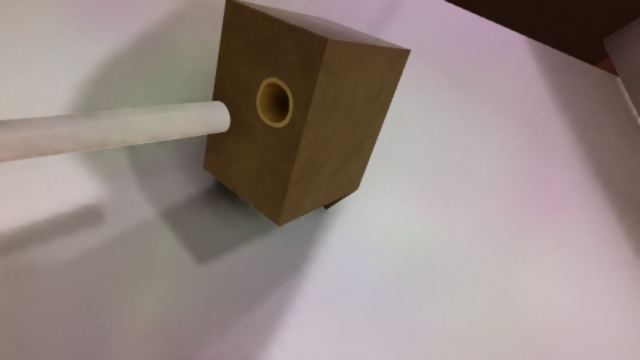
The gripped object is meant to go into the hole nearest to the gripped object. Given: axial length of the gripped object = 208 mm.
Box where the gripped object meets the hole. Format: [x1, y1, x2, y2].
[110, 0, 330, 220]
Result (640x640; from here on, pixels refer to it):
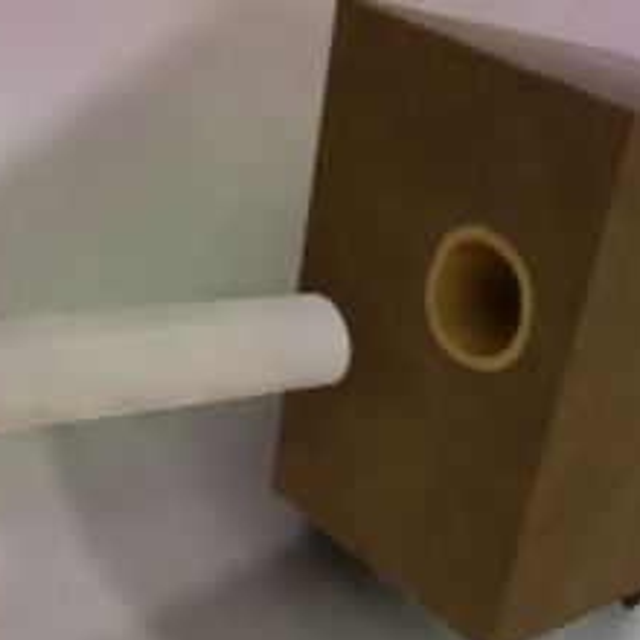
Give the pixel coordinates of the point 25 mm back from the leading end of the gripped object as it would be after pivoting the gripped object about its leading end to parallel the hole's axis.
(22, 371)
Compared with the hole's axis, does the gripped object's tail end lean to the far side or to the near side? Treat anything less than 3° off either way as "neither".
neither
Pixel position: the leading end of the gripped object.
(321, 338)
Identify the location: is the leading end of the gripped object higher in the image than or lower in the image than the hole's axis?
lower
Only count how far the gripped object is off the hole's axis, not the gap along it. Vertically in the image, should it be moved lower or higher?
Higher
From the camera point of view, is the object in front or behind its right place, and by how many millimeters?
Behind, 3 mm
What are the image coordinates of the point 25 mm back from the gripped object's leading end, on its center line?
(22, 372)
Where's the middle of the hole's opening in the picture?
(476, 300)
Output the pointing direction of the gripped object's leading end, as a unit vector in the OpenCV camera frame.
[0.60, -0.23, 0.77]
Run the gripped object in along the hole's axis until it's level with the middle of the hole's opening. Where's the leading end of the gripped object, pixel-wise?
(458, 323)
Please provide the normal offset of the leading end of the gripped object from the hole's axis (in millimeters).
4 mm
